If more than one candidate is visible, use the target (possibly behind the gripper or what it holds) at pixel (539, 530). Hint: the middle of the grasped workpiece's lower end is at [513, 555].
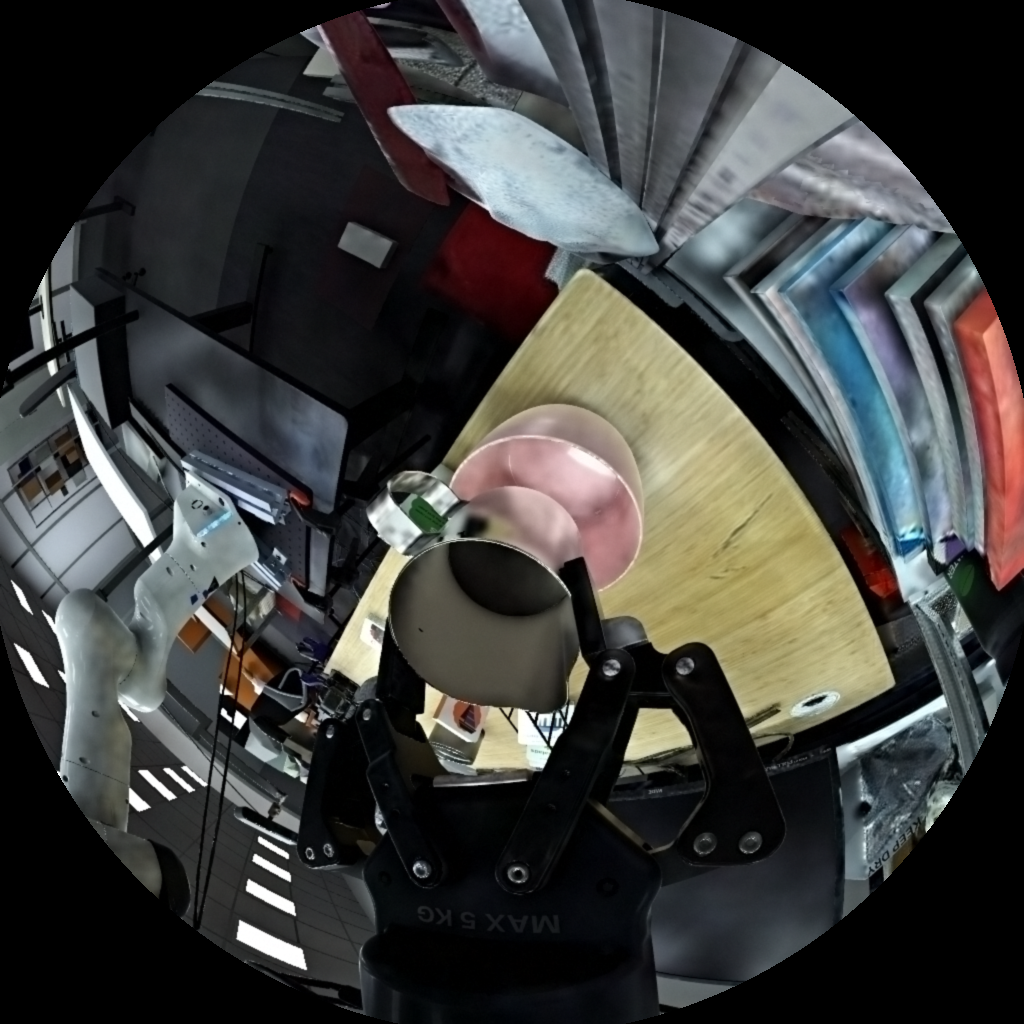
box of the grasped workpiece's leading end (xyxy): [446, 486, 583, 617]
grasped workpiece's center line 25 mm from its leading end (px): [506, 572]
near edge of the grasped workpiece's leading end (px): [539, 491]
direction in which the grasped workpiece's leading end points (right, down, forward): [0.14, -0.21, 0.97]
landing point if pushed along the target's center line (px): [527, 524]
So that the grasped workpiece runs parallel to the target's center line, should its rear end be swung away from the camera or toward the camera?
away
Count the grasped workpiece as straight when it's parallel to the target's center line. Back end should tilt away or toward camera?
away
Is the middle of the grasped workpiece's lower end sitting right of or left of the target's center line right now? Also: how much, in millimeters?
left, 8.5 mm
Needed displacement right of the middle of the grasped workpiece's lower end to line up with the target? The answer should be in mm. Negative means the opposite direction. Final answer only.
8.5
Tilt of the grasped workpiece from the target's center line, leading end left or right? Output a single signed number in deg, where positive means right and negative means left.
-1.1
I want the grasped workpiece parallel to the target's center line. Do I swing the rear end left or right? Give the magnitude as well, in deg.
left, 1.1 deg
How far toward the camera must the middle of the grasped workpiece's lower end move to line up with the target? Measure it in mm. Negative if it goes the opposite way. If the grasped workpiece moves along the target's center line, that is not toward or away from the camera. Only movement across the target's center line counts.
-0.9
